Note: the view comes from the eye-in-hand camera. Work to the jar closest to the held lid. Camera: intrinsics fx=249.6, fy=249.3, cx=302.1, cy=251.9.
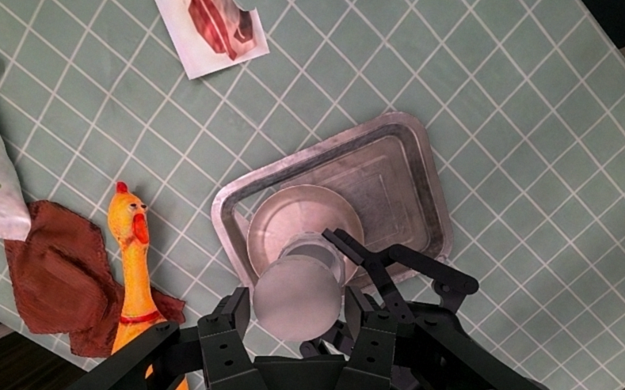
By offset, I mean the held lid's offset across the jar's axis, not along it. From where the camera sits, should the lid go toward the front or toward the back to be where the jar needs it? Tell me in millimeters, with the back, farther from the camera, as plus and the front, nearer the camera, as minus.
-9.4 mm
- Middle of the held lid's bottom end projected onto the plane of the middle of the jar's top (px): [300, 287]
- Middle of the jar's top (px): [310, 273]
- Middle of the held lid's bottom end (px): [300, 296]
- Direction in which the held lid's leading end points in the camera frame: [-0.03, -0.24, 0.97]
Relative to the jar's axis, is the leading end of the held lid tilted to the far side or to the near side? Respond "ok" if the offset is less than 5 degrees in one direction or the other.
ok
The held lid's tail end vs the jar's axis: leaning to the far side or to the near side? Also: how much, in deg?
0 degrees
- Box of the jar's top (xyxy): [277, 241, 343, 304]
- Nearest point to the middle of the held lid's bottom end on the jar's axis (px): [311, 281]
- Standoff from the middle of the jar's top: 15.6 mm
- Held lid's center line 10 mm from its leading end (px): [300, 303]
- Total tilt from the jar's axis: 1 degree
